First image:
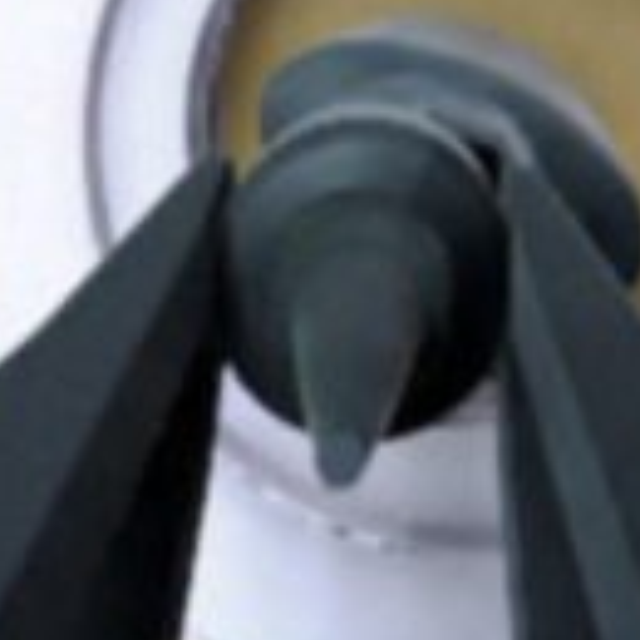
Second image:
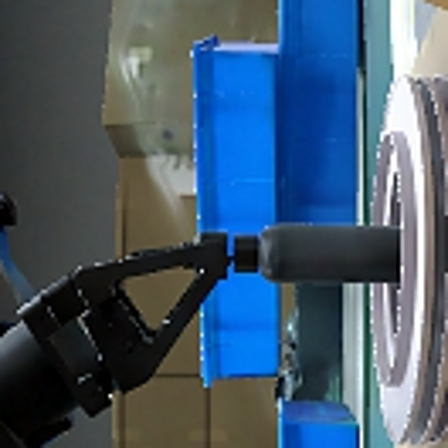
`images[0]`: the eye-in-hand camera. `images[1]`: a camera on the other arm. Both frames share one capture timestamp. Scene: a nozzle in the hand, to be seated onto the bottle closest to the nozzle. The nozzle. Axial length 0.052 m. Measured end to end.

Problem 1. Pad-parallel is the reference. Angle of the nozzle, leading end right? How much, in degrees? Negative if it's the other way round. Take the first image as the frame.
0
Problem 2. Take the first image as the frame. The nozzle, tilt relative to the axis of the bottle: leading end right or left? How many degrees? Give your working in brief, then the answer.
Leading end at [366, 241]
50 mm back along its center line: [342, 446]
If it were straight, that would be at [246, 475]
The difference has a component of 94.9 px right
At about 18.84 px/mm, that's 94.9 / 18.84 = 5.0 mm
Its rear end leans asin(5.0 / 50) = 6° that way, so its leading end points left
Final answer: 6° left
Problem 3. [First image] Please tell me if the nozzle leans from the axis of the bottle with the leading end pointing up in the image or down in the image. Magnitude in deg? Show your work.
Leading end at [366, 241]
50 mm back along its center line: [342, 446]
If it were straight, that would be at [246, 475]
The difference has a component of 30.3 px up in the image
At about 20.38 px/mm, that's 30.3 / 20.38 = 1.5 mm
Its rear end leans asin(1.5 / 50) = 2° that way, so its leading end points down in the image
Final answer: 2° down
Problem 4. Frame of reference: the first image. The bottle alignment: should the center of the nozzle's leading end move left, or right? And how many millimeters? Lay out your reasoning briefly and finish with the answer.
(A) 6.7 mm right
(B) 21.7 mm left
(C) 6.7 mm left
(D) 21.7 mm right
Leading end at [366, 241], bottle at [438, 219]
Gap along the axis ≈ 3.4 mm
Pushed straight on, it lands at [370, 233]
Its miss has a component of 67.5 px left
Scale that way ≈ 10.01 px/mm
Offset = 67.5 / 10.01 = 6.7 mm
Final answer: A
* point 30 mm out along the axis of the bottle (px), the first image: [412, 313]
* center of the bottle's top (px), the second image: [233, 253]
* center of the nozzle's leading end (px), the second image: [227, 256]
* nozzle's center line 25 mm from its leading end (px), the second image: [181, 254]
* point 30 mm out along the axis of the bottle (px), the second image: [177, 253]
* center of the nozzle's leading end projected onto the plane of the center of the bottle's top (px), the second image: [234, 256]
